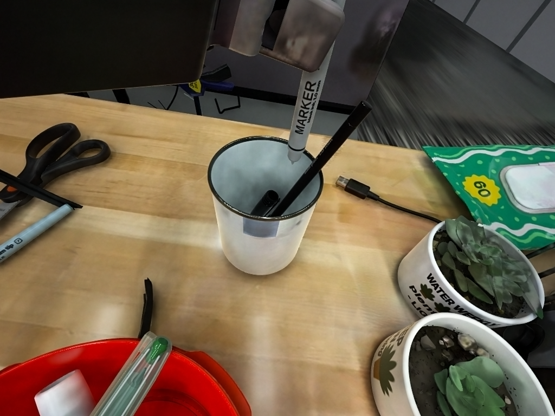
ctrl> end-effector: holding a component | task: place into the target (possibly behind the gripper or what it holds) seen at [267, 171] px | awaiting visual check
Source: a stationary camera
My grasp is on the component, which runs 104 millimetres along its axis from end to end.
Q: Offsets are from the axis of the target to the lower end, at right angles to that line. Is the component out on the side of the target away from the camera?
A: Yes
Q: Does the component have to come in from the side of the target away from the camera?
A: Yes
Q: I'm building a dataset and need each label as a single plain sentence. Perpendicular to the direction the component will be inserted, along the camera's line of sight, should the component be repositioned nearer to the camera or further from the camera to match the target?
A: It should be repositioned nearer to the camera.
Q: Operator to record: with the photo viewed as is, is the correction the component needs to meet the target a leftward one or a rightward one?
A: Leftward
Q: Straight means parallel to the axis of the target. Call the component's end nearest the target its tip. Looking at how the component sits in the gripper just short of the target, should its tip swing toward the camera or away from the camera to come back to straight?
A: Its tip should swing 5° toward the camera.
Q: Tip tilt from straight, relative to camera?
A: 5° away from the camera.
